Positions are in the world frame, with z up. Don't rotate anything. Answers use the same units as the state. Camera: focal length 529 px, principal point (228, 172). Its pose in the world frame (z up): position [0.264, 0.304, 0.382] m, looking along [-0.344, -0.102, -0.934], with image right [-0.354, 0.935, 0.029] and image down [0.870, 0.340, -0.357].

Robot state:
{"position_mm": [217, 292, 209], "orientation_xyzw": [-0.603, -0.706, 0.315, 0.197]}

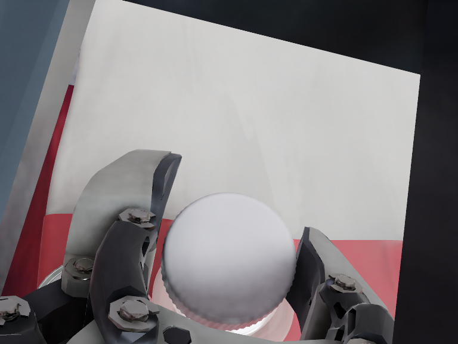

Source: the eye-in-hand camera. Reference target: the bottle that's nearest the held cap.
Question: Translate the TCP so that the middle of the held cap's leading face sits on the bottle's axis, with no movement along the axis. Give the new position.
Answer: [217, 293, 209]
